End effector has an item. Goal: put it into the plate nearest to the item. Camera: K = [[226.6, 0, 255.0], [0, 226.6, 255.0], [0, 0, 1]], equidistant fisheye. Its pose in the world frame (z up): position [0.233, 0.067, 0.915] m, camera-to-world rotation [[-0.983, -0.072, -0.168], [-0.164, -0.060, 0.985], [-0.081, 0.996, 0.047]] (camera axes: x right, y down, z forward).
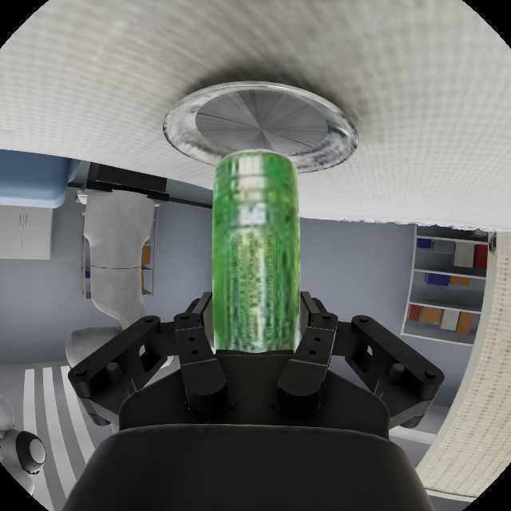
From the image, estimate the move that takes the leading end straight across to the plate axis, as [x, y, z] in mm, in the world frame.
[-1.3, -1.3, 0.0]
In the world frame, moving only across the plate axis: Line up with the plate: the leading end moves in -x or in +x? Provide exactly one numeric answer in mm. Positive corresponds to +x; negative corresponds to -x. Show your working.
Move right ≈ 1.5 mm, along [-0.99, -0.14, 0.00]
Move away from the camera ≈ -1.1 mm, along [-0.14, 0.99, 0.00]
x: 1.5 × -0.99 + -1.1 × -0.14 = -1.3 mm
So: -1.3
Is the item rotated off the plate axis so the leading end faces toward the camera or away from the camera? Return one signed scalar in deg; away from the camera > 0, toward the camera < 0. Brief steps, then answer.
If it were straight, the item would be seen about 70° from end-on
It's seen about 65° from end-on
Its tail end leans 70 - 65 = 5° toward the camera, so its leading end points away from the camera
So: 5
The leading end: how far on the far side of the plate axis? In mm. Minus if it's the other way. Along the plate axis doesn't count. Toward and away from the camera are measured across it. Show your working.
Leading end at (255, 164), plate at (259, 144)
Gap along the axis ≈ 15.3 mm
Pushed straight in, it lands at (257, 145)
Its miss has a component of 0.6 px away from the camera
Scale that way ≈ 0.58 px/mm
Offset = 0.6 / 0.58 = 1.0 mm
So: 1.0
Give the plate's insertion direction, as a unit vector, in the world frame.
[0.00, 0.00, -1.00]
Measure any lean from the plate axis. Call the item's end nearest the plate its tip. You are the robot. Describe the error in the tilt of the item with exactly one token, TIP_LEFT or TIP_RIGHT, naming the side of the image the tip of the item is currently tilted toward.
TIP_LEFT
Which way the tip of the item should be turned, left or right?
It should be turned to the right.
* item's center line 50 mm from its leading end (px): (256, 235)
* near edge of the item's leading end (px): (256, 147)
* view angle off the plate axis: 65°
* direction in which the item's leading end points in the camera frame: [-0.01, -1.00, 0.03]
